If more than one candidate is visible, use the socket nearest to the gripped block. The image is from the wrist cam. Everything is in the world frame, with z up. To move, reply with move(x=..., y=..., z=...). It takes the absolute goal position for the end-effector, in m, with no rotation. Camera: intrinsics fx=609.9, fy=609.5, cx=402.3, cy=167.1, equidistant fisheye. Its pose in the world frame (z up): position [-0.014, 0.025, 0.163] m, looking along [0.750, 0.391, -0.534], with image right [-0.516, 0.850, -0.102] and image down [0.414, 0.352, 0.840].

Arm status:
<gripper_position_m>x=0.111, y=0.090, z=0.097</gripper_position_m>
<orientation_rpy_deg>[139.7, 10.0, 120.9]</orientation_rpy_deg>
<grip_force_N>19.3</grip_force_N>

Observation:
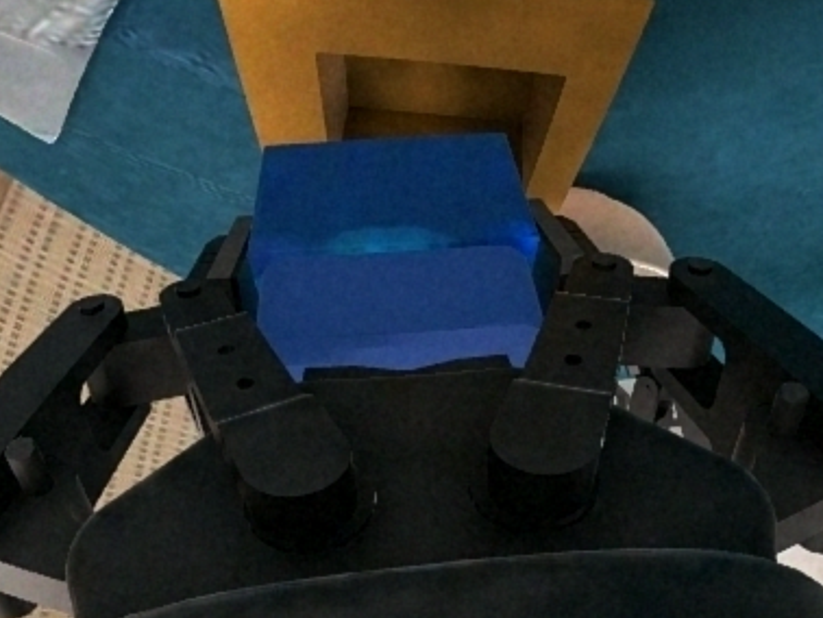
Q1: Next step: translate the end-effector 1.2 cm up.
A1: move(x=0.111, y=0.090, z=0.109)
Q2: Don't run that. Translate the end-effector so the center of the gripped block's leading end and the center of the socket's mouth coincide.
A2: move(x=0.101, y=0.096, z=0.068)
